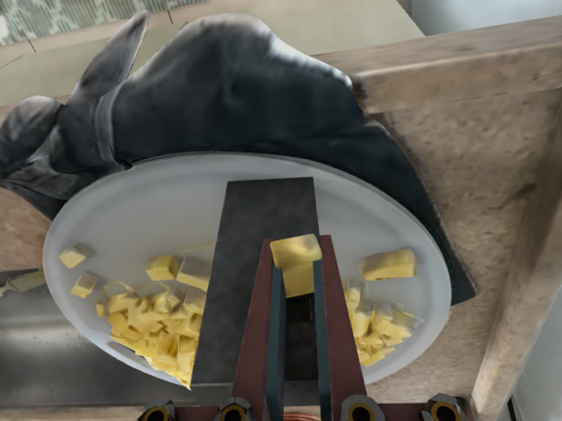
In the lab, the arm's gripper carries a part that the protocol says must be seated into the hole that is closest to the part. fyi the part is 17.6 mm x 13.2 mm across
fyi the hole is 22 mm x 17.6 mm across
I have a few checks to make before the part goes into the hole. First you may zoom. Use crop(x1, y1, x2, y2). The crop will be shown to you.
crop(240, 210, 400, 370)
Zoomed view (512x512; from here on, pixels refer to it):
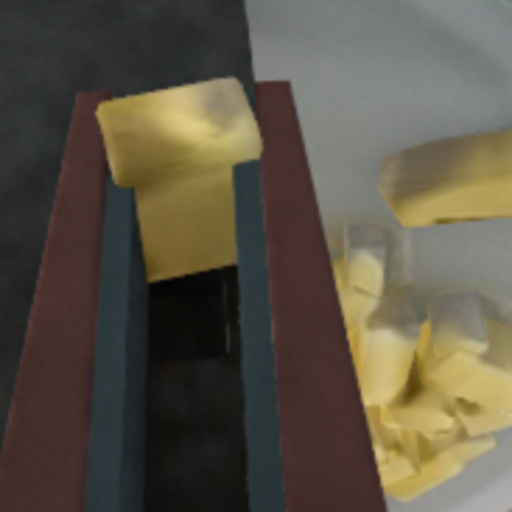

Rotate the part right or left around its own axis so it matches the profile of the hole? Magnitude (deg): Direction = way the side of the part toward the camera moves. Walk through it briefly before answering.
Across its leading end, its midline runs from (116, 247) to (253, 218)
Matched to the hole, that would run from (114, 235) to (255, 230)
So it's rolled about 12° right
Answer: Left, 12°

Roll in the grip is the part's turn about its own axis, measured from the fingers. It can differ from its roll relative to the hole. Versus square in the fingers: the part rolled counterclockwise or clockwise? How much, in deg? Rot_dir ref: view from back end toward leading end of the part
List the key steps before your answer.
Across its leading end, its midline runs from (116, 247) to (253, 218)
Square in the fingers, that would run from (114, 234) to (256, 231)
So it's rolled about 14° counterclockwise
Answer: Counterclockwise, 14°

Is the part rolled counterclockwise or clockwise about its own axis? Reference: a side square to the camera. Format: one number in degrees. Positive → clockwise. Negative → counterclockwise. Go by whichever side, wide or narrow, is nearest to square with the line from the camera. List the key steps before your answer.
Across its leading end, its midline runs from (116, 247) to (253, 218)
Square to the camera, that would run from (114, 235) to (255, 230)
So it's rolled about 12° counterclockwise
Answer: -12

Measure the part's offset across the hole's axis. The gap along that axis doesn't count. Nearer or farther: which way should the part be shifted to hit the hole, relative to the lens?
Nearer

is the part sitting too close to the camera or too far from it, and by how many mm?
too far from the camera, 4.3 mm

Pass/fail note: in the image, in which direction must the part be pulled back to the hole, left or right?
Left

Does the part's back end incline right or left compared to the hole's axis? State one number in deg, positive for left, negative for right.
0

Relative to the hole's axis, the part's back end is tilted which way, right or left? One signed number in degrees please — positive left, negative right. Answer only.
0

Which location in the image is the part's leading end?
(185, 233)

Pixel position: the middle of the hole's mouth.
(139, 300)

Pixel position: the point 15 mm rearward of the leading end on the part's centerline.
(181, 151)

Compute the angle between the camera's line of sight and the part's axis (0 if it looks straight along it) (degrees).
38°

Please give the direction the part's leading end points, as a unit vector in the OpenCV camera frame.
[0.06, 0.76, 0.65]

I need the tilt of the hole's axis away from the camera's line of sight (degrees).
36°

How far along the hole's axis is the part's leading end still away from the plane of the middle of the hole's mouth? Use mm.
7.4 mm

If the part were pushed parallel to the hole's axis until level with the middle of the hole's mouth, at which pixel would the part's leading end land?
(187, 269)
